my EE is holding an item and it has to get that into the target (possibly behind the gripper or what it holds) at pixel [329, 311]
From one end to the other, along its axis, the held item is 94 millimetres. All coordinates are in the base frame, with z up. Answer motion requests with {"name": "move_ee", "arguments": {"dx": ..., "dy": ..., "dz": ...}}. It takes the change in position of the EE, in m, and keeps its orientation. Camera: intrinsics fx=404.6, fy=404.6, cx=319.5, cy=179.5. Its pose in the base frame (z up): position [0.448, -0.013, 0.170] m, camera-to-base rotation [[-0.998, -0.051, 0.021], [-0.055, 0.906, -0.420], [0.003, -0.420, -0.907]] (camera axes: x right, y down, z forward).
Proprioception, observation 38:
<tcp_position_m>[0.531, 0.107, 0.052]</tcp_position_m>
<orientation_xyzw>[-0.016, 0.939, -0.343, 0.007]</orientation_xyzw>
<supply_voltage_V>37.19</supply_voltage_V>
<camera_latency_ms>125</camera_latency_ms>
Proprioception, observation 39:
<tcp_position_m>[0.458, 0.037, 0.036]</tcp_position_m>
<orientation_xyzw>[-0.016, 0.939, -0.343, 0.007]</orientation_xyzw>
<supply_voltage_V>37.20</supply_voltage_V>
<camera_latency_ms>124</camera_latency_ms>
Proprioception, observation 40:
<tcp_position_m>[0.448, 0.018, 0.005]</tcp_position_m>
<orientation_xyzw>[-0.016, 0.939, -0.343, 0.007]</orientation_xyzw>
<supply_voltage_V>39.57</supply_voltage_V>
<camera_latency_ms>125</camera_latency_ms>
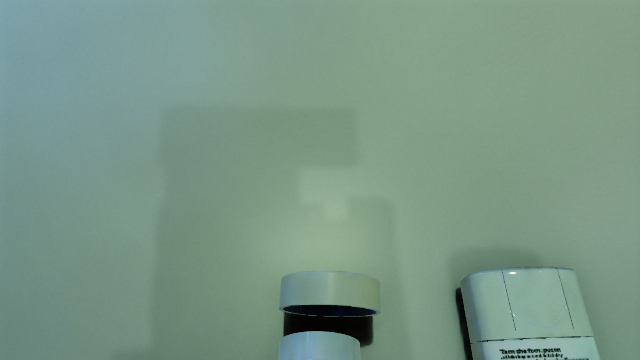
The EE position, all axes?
[0.448, 0.018, 0.005]
